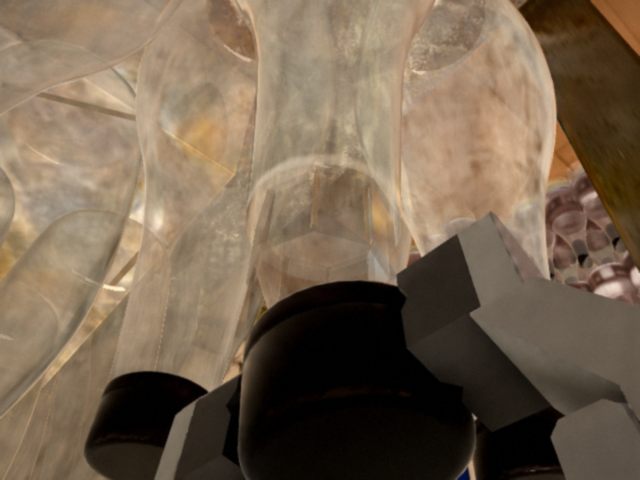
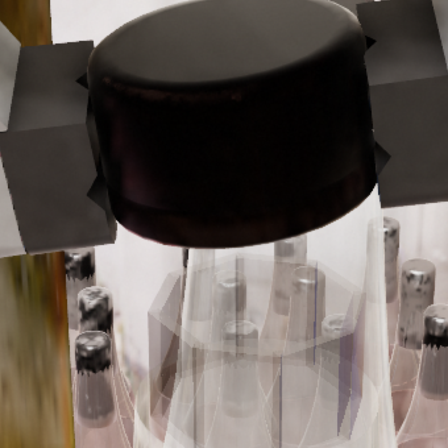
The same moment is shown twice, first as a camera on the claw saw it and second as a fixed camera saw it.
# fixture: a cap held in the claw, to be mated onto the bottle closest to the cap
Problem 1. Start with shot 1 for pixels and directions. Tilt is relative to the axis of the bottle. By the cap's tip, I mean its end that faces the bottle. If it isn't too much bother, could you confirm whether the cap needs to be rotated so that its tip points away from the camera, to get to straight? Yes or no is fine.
No

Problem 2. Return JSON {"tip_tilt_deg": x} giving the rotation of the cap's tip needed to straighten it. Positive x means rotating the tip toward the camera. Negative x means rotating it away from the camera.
{"tip_tilt_deg": 5}

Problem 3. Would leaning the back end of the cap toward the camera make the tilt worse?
Yes

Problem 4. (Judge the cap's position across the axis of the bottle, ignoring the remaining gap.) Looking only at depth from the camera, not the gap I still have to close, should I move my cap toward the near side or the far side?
Toward the near side.

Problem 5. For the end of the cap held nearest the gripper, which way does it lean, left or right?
right

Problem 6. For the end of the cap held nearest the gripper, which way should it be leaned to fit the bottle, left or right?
left

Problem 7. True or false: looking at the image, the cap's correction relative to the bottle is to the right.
False

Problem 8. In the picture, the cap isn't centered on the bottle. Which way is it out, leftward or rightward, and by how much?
Rightward, 4.1 mm

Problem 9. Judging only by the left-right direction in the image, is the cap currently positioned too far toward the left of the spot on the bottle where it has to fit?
No
